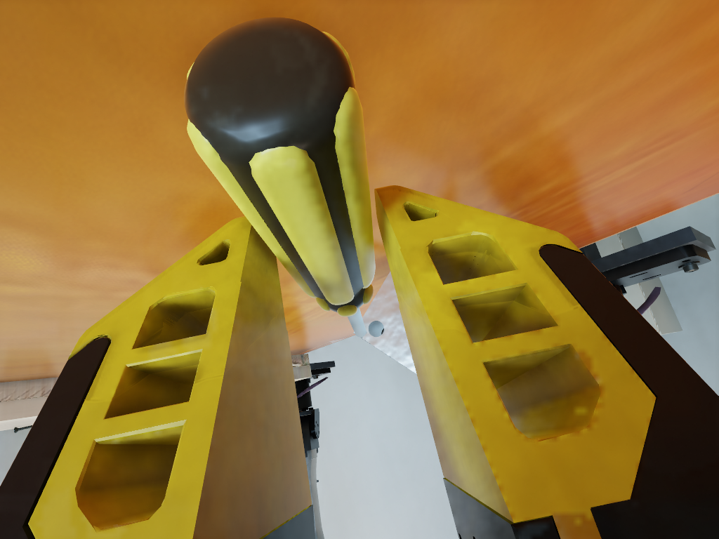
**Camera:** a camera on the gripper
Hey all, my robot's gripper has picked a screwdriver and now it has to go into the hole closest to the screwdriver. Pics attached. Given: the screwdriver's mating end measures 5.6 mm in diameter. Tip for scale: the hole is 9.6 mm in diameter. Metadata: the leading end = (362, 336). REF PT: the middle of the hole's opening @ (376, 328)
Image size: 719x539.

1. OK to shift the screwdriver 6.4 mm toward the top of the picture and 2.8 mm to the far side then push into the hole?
Not yet. Swing the screwdriver's tail end 9.3° toward the bottom of the picture and 10.2° to the far side, pivoting on its leading end. Then make that move, and push it straight in.
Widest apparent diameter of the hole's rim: 16 px
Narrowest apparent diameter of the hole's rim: 16 px
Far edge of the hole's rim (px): (368, 326)
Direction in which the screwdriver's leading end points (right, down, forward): [0.08, 0.34, 0.94]
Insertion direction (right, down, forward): [0.29, 0.25, 0.92]
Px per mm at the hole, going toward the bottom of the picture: 1.7
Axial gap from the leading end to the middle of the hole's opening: 29.7 mm
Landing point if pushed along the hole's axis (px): (376, 340)
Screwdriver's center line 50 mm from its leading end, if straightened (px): (325, 325)
